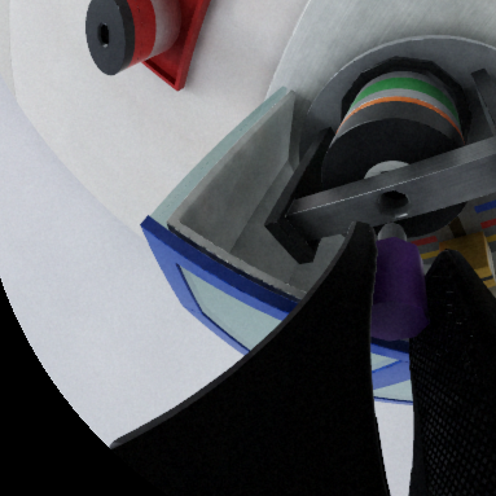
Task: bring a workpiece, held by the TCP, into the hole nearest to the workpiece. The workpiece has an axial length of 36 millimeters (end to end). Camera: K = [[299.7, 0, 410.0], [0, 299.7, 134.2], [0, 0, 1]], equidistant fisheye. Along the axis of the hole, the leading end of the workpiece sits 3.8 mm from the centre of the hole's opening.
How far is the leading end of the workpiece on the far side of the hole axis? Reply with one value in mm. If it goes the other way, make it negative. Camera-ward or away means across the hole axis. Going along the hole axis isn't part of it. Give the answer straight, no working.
7.2
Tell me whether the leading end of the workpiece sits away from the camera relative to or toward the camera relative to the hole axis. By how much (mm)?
Away, 7.2 mm
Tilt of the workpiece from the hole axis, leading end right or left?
Left
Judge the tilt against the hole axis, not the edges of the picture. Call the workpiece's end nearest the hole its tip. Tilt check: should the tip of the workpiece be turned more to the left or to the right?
right
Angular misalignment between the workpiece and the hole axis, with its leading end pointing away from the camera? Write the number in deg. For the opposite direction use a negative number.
10
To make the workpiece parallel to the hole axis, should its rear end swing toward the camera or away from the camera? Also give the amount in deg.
Away, 10°
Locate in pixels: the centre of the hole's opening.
[393, 204]
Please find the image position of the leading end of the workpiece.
[392, 229]
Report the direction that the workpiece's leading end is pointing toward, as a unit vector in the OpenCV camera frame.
[-0.04, -0.33, 0.94]
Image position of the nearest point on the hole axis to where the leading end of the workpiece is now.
[392, 213]
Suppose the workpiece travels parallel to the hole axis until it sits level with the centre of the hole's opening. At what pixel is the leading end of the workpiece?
[393, 221]
